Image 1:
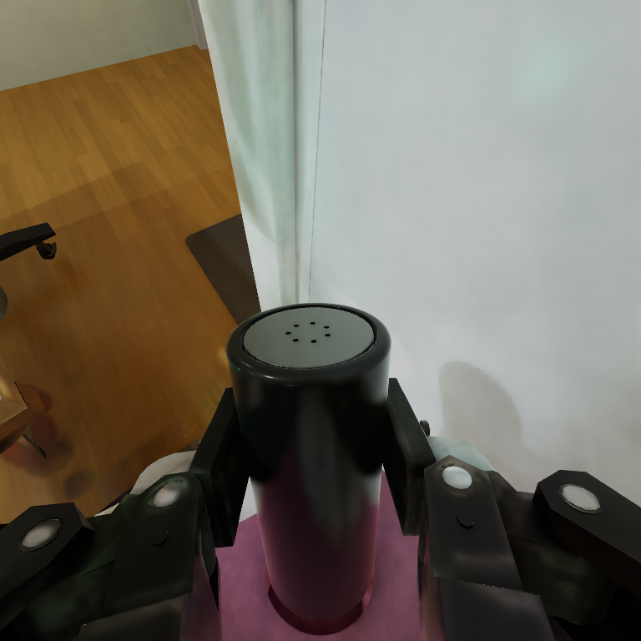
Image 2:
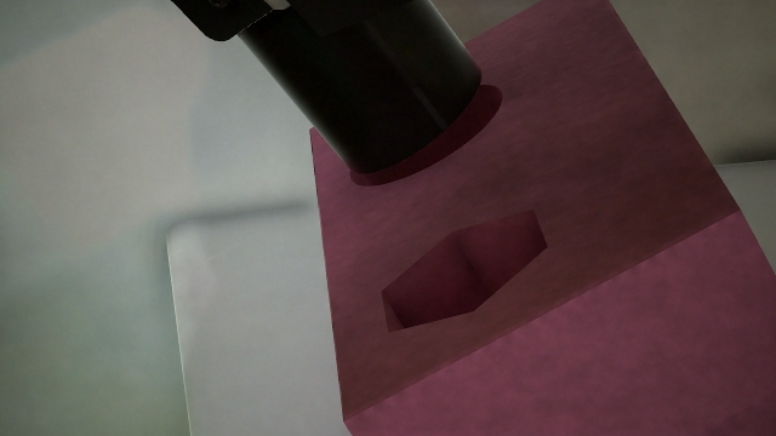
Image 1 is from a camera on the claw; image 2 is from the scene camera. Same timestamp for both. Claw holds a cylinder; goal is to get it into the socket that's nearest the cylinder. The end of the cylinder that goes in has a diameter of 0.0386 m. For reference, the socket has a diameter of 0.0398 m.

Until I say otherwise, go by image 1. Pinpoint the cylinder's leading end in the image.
(320, 556)
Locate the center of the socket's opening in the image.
(319, 564)
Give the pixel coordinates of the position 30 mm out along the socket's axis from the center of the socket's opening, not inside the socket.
(325, 516)
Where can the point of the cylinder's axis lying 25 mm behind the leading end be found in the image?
(318, 509)
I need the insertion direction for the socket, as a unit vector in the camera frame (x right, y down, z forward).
[-0.07, 0.86, 0.50]
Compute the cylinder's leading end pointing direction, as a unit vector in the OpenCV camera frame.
[0.03, 0.90, 0.42]
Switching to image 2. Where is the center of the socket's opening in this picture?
(425, 134)
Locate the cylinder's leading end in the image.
(414, 118)
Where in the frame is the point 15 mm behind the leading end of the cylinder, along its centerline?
(376, 69)
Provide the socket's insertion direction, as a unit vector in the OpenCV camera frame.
[0.49, 0.80, 0.35]
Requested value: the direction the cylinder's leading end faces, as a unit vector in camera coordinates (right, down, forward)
[0.59, 0.72, 0.37]
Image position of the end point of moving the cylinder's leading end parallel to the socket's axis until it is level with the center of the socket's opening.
(424, 134)
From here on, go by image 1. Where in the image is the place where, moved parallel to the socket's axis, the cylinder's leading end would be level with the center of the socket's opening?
(320, 562)
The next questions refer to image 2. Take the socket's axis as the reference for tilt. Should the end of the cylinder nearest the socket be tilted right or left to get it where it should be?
left
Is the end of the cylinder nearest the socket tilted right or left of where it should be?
right
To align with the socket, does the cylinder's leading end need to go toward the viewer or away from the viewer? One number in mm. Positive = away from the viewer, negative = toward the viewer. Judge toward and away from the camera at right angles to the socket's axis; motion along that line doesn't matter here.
-0.5
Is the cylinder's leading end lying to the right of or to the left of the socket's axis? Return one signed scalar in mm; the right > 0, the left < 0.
-0.2
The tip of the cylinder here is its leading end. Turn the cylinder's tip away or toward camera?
toward
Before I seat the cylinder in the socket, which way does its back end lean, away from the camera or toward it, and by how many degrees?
Toward the camera, by 2 degrees.
